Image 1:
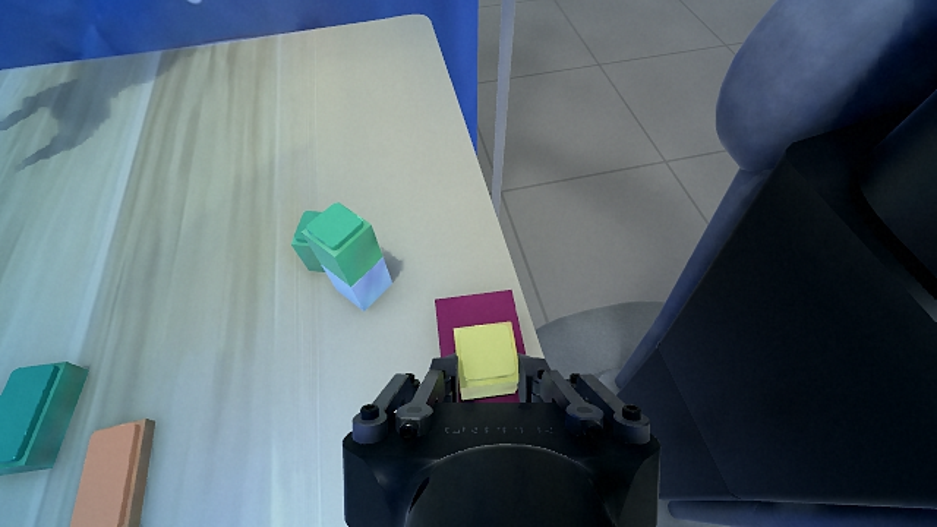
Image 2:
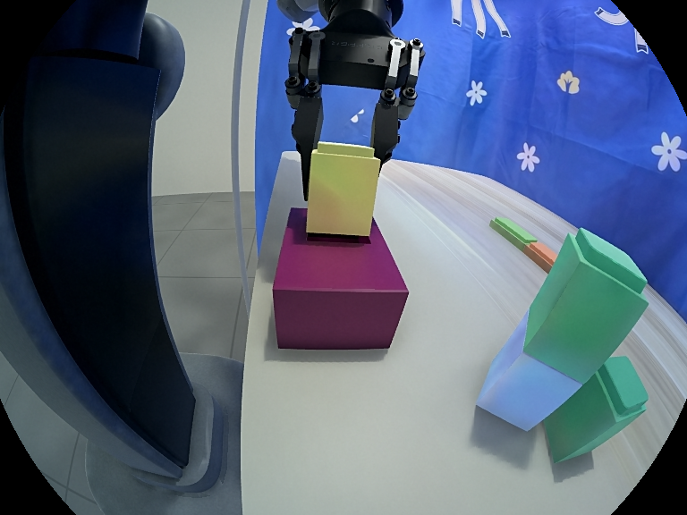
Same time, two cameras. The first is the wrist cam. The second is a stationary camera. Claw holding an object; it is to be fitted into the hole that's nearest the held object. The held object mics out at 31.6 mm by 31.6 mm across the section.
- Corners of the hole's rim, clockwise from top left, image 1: (453, 349), (504, 342), (514, 394), (460, 402)
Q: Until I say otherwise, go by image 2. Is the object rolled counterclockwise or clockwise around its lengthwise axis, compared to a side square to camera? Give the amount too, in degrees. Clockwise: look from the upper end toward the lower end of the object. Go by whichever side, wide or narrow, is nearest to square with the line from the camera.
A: 6° counterclockwise
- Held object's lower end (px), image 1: (484, 369)
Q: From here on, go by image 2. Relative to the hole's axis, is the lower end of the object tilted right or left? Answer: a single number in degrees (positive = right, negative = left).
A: 0
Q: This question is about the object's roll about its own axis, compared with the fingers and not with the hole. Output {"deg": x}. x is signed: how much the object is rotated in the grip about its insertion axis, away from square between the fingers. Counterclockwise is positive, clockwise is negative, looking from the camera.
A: {"deg": 7}
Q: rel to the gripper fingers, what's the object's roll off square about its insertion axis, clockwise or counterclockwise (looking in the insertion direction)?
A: counterclockwise
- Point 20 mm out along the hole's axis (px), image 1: (483, 360)
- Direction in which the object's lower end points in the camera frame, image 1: [0.01, 0.46, 0.89]
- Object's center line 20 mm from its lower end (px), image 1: (485, 361)
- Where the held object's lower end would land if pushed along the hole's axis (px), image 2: (335, 228)
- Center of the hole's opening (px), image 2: (337, 228)
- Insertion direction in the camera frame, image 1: [0.01, 0.53, 0.85]
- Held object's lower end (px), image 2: (336, 223)
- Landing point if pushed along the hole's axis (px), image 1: (484, 371)
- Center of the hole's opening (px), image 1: (483, 371)
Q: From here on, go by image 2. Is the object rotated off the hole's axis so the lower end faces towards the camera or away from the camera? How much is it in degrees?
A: 5° towards
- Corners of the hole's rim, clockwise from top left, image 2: (308, 215), (361, 218), (371, 244), (306, 240)
